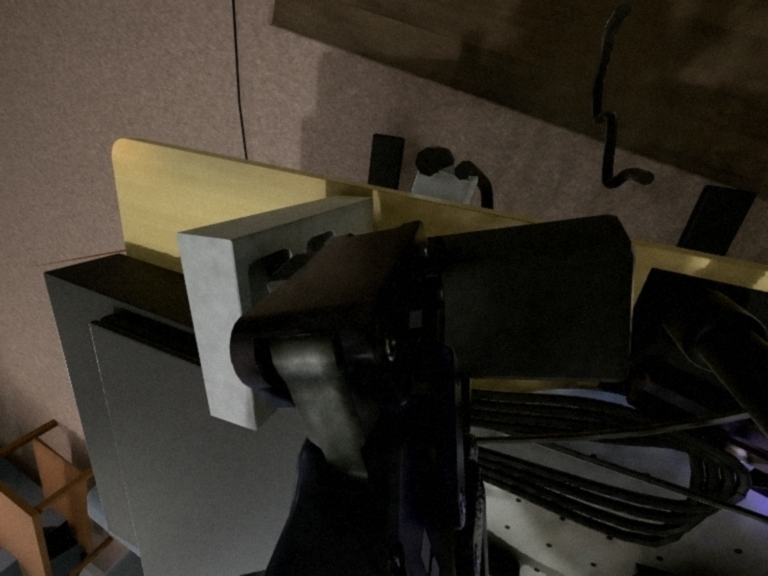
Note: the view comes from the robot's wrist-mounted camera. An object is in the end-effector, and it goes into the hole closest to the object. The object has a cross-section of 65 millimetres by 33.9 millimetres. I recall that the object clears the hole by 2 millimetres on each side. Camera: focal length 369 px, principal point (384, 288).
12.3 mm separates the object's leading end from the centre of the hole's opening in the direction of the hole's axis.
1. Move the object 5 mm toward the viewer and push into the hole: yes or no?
No. Tilt the object's tail end 11.7° toward the bottom of the picture and 5.5° away from the viewer, pivoting on its leading end. Turn it 12.0° clockwise, as seen from its tail end. Then make that move, and push it straight in.
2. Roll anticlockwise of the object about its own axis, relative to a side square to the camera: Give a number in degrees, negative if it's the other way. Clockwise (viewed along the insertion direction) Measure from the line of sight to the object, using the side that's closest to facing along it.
33.5
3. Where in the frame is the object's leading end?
(299, 314)
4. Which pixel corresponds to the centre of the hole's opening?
(276, 311)
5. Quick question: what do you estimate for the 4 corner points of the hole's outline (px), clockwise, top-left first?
(246, 263), (291, 245), (299, 348), (261, 379)
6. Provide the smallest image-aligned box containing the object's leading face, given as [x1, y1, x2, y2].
[261, 254, 328, 373]
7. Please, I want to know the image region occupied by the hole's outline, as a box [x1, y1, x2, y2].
[246, 245, 299, 379]
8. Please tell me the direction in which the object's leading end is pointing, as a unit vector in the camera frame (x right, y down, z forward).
[-0.92, 0.07, 0.40]
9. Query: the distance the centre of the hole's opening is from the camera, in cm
22.1 cm
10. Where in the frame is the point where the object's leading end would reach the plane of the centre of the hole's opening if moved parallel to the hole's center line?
(281, 311)
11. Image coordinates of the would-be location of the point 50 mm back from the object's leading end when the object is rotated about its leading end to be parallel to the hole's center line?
(379, 331)
